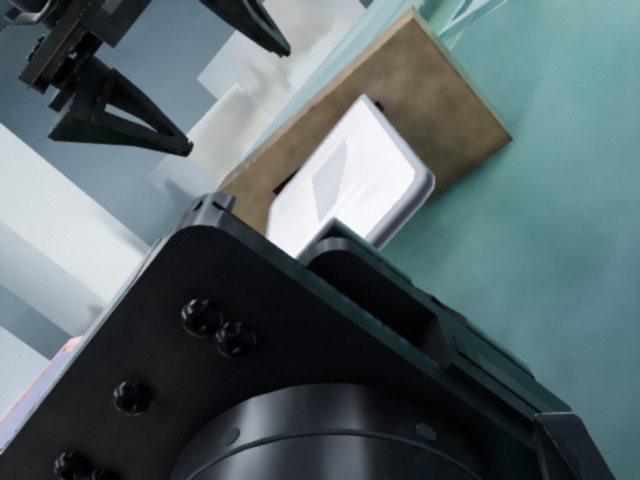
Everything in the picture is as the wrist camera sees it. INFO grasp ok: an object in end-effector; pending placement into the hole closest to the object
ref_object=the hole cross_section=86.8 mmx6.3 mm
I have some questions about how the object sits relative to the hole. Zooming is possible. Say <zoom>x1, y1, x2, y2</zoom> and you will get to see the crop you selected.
<zoom>180, 20, 510, 350</zoom>
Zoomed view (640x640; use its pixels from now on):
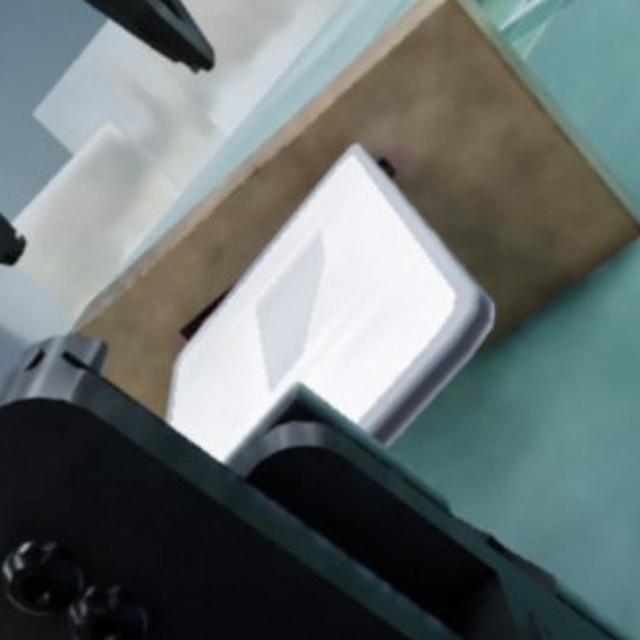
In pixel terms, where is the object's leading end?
(267, 257)
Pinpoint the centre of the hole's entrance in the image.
(282, 256)
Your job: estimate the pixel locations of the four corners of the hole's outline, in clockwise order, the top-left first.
(178, 331), (383, 156), (397, 172), (192, 345)
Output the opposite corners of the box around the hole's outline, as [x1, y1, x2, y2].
[178, 156, 397, 345]
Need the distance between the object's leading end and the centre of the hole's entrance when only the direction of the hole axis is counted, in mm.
8.6
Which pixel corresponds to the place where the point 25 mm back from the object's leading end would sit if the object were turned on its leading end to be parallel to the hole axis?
(255, 292)
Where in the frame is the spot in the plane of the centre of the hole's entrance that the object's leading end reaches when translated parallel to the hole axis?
(271, 246)
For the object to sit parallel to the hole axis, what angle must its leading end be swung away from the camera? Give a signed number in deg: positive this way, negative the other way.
-12
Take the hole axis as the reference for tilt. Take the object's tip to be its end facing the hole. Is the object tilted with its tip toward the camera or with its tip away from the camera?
It's tilted 12° with its tip away from the camera.
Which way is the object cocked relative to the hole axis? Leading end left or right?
left
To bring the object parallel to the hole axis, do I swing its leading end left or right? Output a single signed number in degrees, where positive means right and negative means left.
6
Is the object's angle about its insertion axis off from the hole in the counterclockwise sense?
Yes.
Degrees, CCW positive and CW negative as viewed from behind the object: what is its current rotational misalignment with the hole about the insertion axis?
7°
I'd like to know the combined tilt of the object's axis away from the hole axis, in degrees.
13
